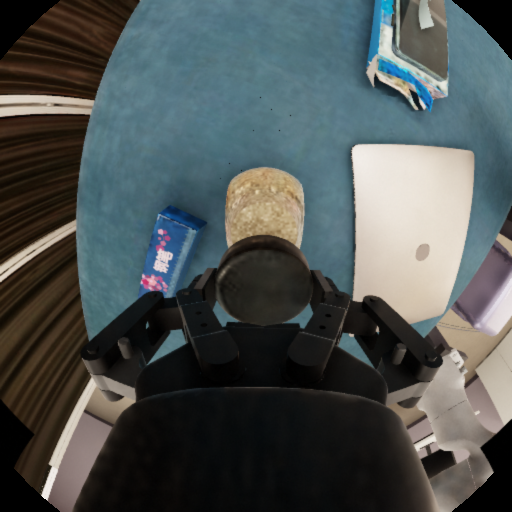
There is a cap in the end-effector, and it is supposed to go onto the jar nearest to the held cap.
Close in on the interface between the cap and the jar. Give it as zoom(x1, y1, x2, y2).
zoom(150, 160, 350, 360)
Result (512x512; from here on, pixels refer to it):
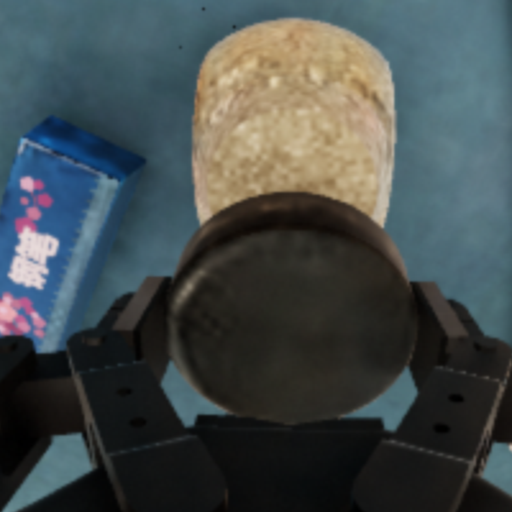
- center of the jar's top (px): (292, 192)
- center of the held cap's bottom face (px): (290, 297)
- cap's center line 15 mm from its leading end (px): (290, 331)
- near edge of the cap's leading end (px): (293, 190)
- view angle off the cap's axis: 35.5 degrees
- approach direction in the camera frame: [0.04, -0.46, 0.89]
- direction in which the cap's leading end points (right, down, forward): [0.04, -0.50, 0.86]
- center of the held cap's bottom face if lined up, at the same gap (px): (291, 238)
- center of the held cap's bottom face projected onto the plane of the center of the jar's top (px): (292, 245)
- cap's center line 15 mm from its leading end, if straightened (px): (290, 329)

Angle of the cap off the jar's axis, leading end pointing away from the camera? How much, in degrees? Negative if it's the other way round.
-2.8

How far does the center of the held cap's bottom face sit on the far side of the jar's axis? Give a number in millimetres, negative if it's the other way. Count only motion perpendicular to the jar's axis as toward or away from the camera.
18.6

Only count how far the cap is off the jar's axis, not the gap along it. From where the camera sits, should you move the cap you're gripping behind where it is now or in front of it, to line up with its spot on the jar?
In front
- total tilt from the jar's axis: 2.8 degrees
